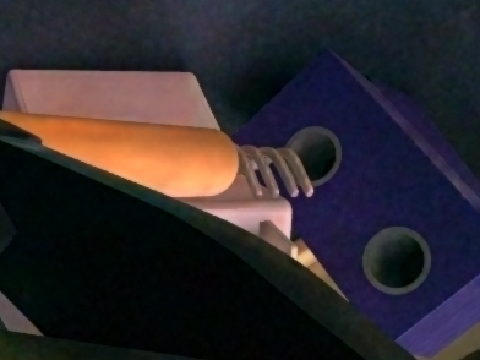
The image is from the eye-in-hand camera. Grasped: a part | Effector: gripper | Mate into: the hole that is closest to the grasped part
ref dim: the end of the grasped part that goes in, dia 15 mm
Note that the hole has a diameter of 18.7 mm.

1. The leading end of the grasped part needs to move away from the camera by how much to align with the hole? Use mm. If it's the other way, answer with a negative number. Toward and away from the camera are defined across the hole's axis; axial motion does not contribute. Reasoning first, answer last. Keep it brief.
Leading end at [211, 162], hole at [396, 260]
Gap along the axis ≈ 138.0 mm
Pushed straight in, it lands at [414, 253]
Its miss has a component of 14.0 px towards the camera
Scale that way ≈ 2.99 px/mm
Offset = 14.0 / 2.99 = 4.7 mm
Final answer: 4.7

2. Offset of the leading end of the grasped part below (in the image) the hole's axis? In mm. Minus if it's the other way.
-4.5

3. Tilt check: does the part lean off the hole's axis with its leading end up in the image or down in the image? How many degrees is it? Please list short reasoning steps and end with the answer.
Leading end at [211, 162]
30 mm back along its center line: [129, 161]
If it were straight, that would be at [134, 127]
The difference has a component of 32.9 px down in the image
At about 5.22 px/mm, that's 32.9 / 5.22 = 6.3 mm
Its back end leans asin(6.3 / 30) = 12° that way, so its leading end points up in the image
Final answer: up, 12°
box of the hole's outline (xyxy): [368, 232, 424, 288]
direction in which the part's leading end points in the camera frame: [0.63, 0.01, 0.78]
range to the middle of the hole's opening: 32.8 cm
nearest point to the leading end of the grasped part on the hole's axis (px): [186, 173]
